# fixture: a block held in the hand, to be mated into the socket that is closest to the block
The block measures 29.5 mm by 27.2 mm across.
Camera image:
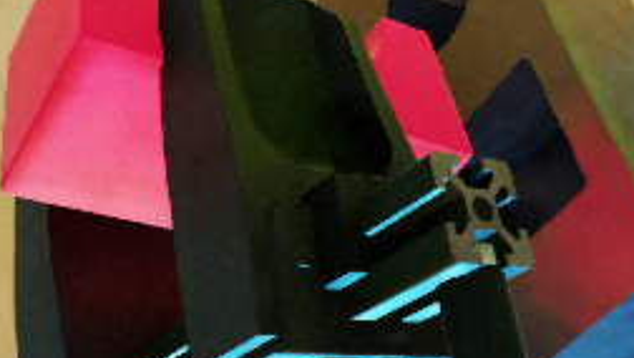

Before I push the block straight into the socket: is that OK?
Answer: Yes. It's lined up and straight, so push it straight in.
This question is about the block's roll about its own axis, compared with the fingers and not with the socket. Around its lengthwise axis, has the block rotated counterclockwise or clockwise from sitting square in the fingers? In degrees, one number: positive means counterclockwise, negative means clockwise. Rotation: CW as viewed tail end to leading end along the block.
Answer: 14
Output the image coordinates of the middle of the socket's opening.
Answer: (496, 175)
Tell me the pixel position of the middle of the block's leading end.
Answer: (397, 151)
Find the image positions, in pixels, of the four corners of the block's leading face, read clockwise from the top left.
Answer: (429, 31), (477, 156), (365, 272), (334, 147)
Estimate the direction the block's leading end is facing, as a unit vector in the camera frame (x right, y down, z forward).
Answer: [0.83, 0.25, 0.50]
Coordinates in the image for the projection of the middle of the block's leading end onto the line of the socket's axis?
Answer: (397, 148)
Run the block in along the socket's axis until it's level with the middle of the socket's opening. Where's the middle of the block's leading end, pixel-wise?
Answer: (496, 177)
